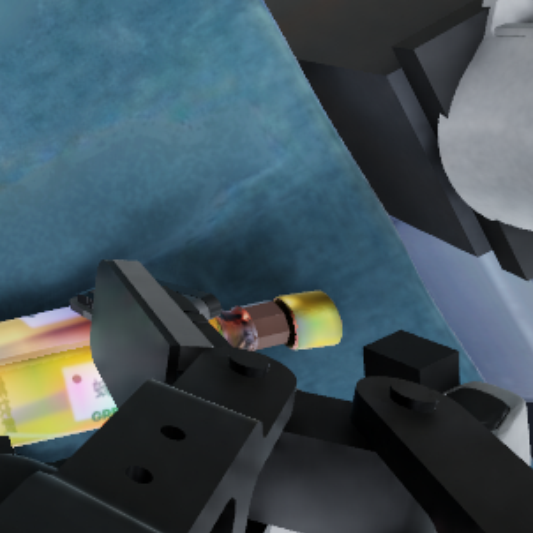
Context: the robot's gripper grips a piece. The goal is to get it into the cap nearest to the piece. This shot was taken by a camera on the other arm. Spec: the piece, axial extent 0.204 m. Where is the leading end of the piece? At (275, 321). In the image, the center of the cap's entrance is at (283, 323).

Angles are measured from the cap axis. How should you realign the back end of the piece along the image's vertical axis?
Tilt it up

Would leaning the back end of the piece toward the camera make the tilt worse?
Yes

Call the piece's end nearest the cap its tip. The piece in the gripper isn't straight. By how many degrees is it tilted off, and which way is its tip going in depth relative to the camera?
7.2°, tip away from the camera

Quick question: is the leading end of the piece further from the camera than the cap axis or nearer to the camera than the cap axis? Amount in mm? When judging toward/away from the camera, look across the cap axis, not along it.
Unclear from this view: probably between 9 mm nearer and 3 mm further. A closer look or another angle would help.

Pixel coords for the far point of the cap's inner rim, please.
(274, 324)

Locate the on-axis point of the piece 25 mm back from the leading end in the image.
(237, 330)

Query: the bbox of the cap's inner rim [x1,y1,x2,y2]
[272, 299, 295, 347]

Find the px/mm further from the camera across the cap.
0.7

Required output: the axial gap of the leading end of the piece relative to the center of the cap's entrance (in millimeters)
4

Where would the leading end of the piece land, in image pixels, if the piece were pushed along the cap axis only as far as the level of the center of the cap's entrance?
(282, 320)

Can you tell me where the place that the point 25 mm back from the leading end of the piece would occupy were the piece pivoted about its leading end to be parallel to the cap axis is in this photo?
(234, 327)
